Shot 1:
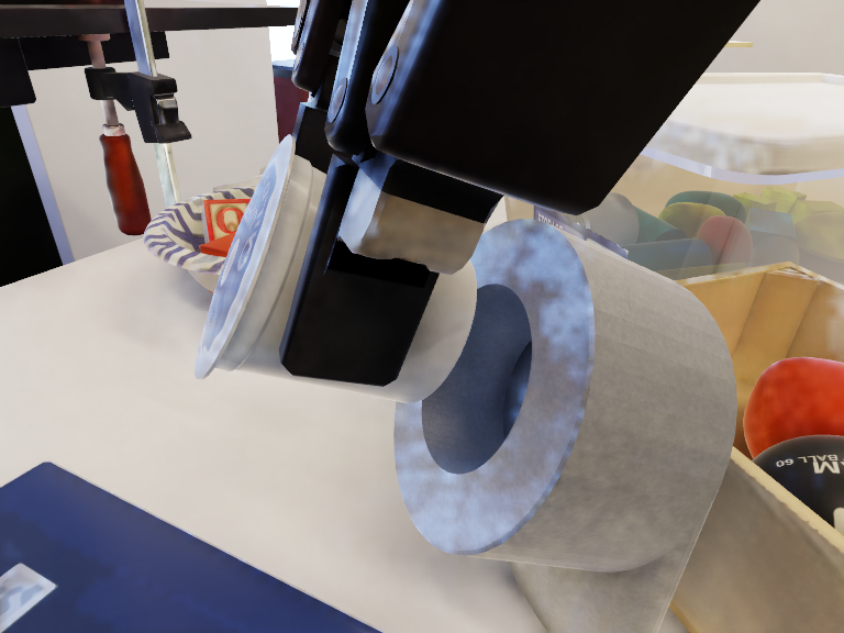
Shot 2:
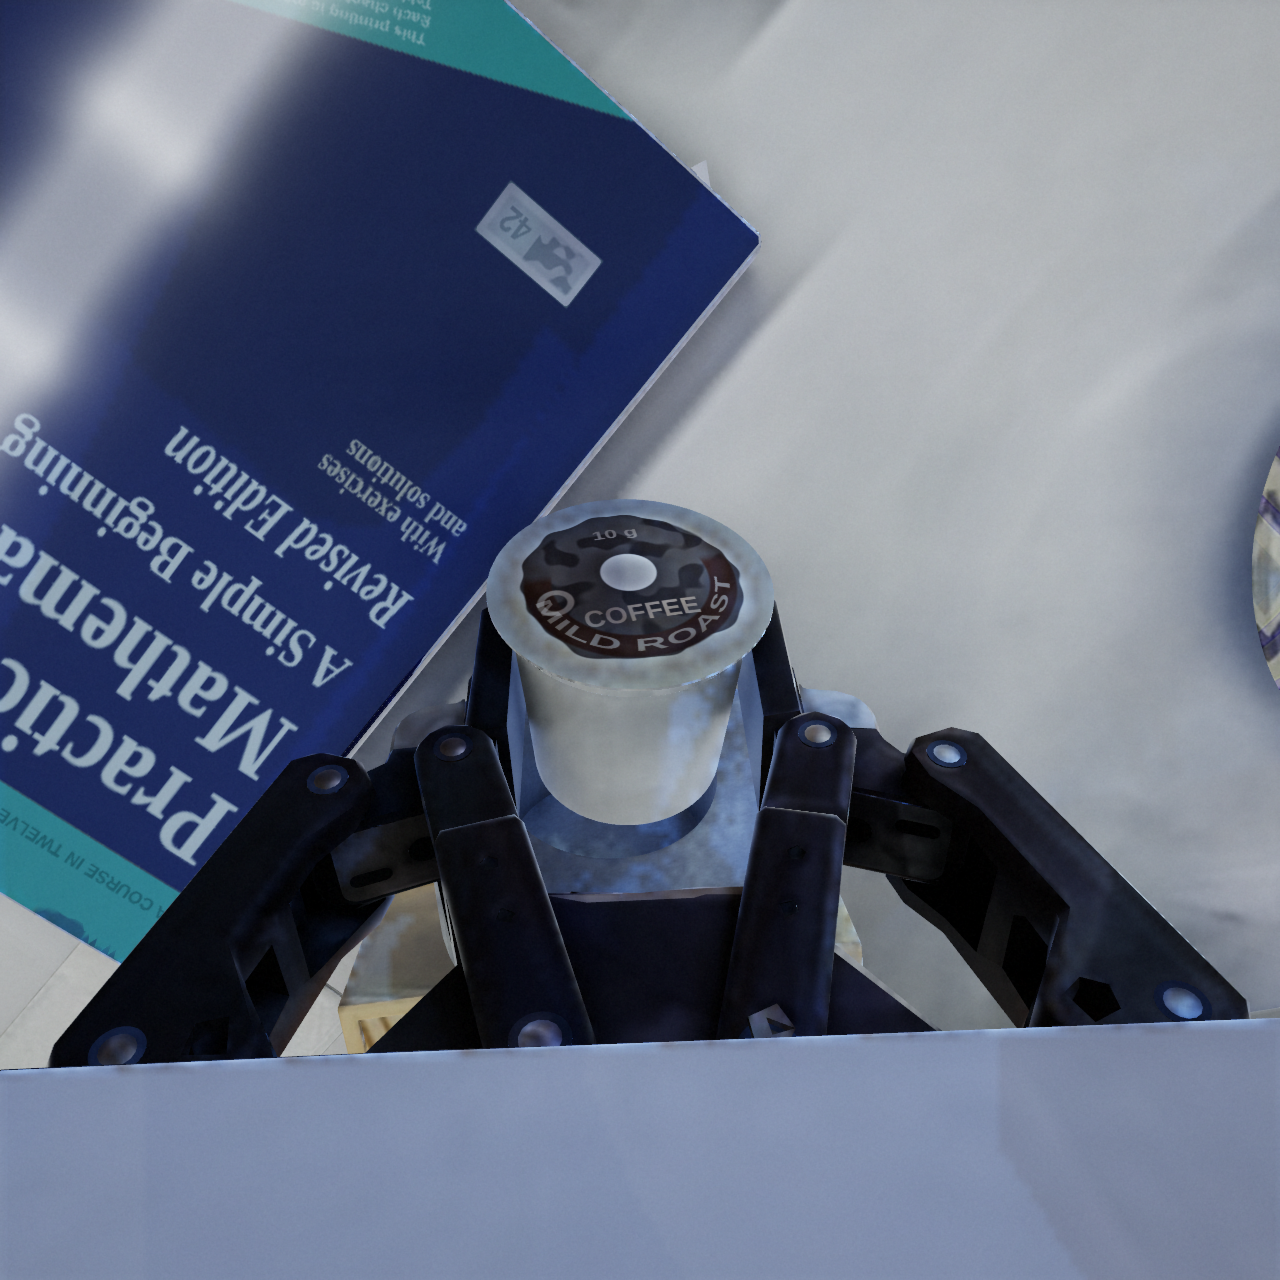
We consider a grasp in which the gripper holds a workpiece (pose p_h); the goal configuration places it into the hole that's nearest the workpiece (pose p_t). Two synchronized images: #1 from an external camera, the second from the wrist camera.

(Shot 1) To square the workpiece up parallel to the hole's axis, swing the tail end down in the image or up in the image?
down
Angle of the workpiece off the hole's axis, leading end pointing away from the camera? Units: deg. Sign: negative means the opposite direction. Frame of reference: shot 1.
1
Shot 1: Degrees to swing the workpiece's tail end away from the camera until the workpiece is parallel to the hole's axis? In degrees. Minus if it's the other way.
1
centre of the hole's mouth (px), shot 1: (469, 375)
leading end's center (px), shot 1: (430, 326)
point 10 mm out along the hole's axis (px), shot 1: (434, 365)
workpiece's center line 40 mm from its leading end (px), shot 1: (265, 264)
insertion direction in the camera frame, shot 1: [0.87, 0.28, 0.42]
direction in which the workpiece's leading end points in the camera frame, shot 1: [0.84, 0.32, 0.44]
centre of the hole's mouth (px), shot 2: (609, 772)
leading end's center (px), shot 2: (626, 753)
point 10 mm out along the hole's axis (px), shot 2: (610, 739)
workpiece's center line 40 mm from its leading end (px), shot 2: (630, 607)
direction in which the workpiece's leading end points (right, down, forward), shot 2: [-0.02, 0.72, 0.69]
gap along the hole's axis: 14 mm
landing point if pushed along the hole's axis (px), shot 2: (625, 799)
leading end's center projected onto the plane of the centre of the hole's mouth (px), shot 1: (480, 342)
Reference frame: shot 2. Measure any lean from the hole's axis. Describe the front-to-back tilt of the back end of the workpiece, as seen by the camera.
Leaning toward the camera
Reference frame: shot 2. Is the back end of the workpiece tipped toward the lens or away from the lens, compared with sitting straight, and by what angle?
Toward the lens, 3°
